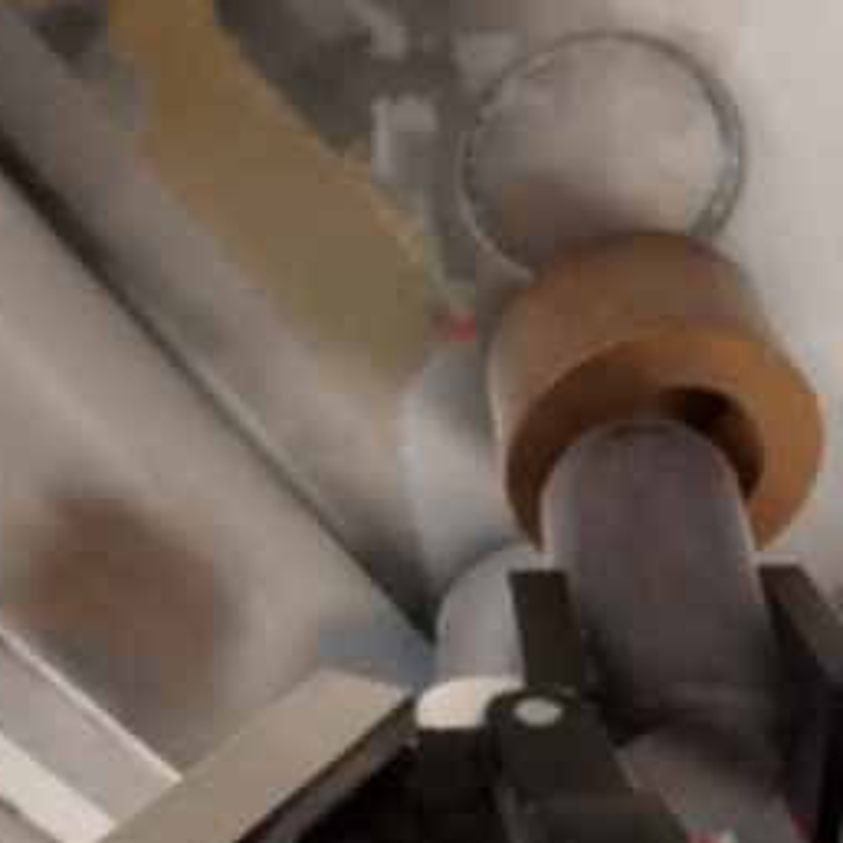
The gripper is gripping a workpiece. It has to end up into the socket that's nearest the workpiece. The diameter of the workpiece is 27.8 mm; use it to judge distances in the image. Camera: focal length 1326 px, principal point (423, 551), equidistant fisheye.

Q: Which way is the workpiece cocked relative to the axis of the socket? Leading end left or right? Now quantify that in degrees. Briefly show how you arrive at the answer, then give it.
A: Leading end at (636, 483)
50 mm back along its center line: (683, 756)
If it were straight, that would be at (709, 750)
The difference has a component of 27.2 px left
At about 8.63 px/mm, that's 27.2 / 8.63 = 3.2 mm
Its tail end leans asin(3.2 / 50) = 4° that way, so its leading end points right
Answer: right, 4 degrees
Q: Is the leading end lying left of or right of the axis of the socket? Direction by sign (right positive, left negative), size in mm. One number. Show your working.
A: Leading end at (636, 483), socket at (668, 468)
Gap along the axis ≈ 1.9 mm
Pushed straight in, it lands at (634, 475)
Its miss has a component of 34.7 px left
Scale that way ≈ 6.92 px/mm
Offset = 34.7 / 6.92 = 5.0 mm
Answer: -5.0
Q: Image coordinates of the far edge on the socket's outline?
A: (688, 538)
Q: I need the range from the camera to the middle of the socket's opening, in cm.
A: 19.2 cm
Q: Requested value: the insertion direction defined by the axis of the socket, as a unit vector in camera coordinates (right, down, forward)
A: [-0.05, -0.65, 0.76]
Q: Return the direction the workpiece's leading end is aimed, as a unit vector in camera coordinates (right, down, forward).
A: [0.01, -0.67, 0.74]
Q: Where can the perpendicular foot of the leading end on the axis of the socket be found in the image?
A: (670, 476)
